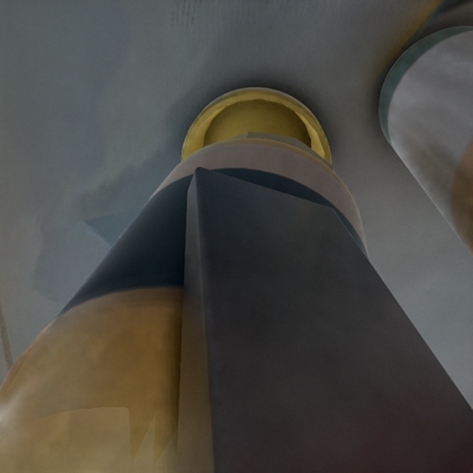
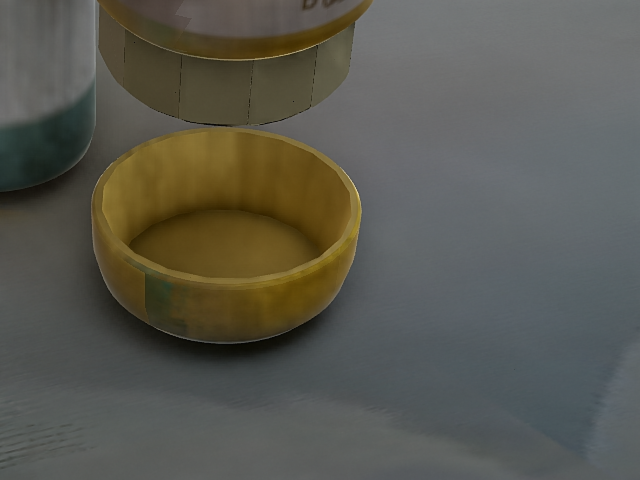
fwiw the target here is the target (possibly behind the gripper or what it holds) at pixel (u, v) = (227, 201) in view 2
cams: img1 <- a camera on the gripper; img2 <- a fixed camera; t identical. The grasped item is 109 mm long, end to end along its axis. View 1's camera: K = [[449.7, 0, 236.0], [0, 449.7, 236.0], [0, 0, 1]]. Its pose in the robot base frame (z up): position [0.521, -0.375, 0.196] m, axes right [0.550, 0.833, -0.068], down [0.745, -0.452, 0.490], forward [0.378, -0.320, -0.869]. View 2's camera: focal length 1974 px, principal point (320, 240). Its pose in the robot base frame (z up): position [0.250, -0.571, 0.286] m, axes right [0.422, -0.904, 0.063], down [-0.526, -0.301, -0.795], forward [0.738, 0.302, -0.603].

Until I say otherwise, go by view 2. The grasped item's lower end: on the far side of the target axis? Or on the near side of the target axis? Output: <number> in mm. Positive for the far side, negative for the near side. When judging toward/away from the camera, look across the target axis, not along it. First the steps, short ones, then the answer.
View 2: leading end at (226, 51), target at (227, 201)
View 1: leading end at (262, 211), target at (255, 169)
Let g be the gap along the axis, d the offset away from view 2's camera, and s the offset to the right in view 2
s ≈ -1.6 mm
In view 2 it looks 32.3 mm out along the axis: 0.81 g + 0.59 d = 32.3
In view 1 it looks 3.6 mm across the axis (right is positive): 0.89 d - 0.46 s = 3.6
Solving: g = 37.5 mm, d = 3.2 mm
Answer: 3.2
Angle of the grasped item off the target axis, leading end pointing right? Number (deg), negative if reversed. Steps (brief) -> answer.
Leading end at (226, 51)
10 mm back along its center line: (229, 13)
If it were straight, that would be at (227, 11)
The difference has a component of 1.3 px right
At about 4.73 px/mm, that's 1.3 / 4.73 = 0.3 mm
Its rear end leans asin(0.3 / 10) = 2° that way, so its leading end points left
Answer: -2
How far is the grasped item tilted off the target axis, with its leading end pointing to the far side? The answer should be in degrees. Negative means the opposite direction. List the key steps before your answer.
If it were straight, the grasped item would be seen about 58° from end-on
It's seen about 53° from end-on
Its rear end leans 58 - 53 = 5° to the near side, so its leading end points to the far side
Answer: 5
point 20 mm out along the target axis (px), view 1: (253, 189)
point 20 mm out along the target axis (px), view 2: (230, 128)
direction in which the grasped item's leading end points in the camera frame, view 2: [-0.09, 0.74, 0.67]
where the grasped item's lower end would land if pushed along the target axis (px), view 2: (220, 193)
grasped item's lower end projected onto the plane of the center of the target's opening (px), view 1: (264, 170)
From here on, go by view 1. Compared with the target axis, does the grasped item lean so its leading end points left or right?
right
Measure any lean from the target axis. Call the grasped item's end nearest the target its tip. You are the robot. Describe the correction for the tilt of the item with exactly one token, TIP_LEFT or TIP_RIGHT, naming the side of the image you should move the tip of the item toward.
TIP_LEFT
